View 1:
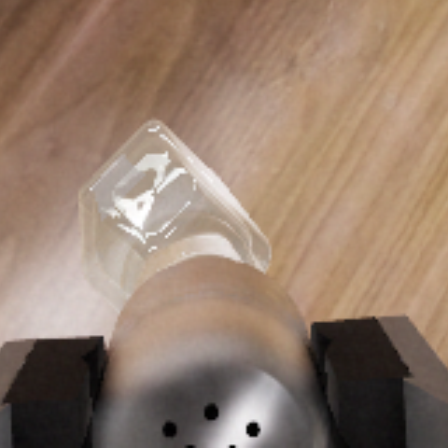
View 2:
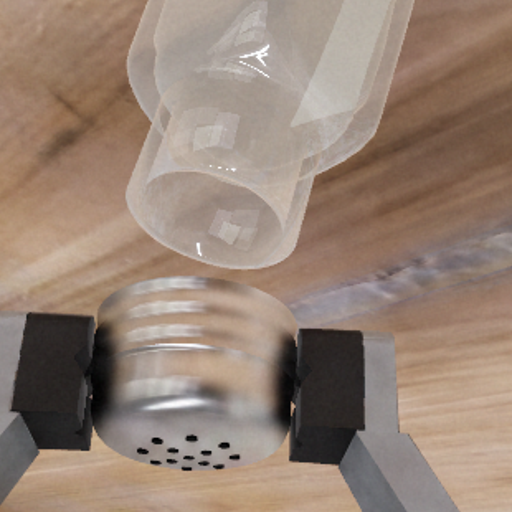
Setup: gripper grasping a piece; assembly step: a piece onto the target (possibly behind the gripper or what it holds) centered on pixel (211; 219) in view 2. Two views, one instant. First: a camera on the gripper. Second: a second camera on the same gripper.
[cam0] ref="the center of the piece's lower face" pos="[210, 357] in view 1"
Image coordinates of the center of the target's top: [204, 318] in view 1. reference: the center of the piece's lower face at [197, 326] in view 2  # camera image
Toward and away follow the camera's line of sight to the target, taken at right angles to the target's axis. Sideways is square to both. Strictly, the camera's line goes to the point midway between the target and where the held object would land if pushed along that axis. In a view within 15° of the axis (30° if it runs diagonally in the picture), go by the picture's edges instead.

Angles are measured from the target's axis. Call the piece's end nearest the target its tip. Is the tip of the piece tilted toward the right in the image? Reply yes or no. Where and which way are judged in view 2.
no
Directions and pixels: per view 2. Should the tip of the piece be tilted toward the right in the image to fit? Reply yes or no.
yes
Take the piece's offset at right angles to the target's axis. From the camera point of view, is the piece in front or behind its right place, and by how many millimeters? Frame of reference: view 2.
Behind, 3.3 mm
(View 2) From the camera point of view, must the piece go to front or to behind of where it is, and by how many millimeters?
To front, 3.3 mm
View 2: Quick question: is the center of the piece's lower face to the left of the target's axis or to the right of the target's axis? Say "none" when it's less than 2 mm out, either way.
right
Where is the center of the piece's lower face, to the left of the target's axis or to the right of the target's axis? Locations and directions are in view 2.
right
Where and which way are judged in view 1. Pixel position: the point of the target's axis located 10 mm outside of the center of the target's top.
[215, 347]
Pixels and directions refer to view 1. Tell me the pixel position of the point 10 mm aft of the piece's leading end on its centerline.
[210, 401]
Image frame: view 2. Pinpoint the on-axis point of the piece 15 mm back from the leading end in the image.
[191, 412]
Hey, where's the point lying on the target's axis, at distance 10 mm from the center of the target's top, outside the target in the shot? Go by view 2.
[195, 268]
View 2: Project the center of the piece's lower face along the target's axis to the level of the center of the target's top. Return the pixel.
[225, 235]
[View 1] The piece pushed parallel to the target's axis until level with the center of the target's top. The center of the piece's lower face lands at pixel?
[189, 302]
